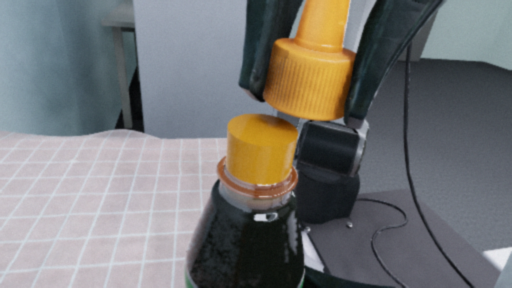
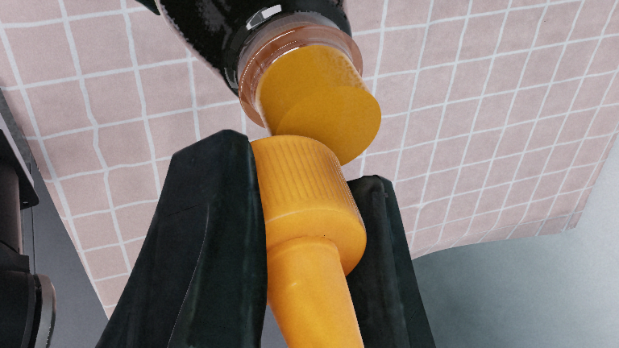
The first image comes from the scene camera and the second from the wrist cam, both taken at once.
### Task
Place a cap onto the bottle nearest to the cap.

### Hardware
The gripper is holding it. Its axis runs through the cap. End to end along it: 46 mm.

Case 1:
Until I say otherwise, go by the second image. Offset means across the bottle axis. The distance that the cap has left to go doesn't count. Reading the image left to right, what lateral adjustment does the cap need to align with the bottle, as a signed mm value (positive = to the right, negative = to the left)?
+17 mm

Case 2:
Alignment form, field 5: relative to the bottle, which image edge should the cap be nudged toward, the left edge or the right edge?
Right edge

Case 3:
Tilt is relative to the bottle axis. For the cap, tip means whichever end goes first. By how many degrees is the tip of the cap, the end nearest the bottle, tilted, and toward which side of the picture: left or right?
2° to the right

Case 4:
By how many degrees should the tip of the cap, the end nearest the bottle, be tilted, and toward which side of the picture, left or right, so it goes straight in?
2° to the left

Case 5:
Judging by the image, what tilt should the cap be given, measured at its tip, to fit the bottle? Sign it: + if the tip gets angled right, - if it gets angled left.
-2°
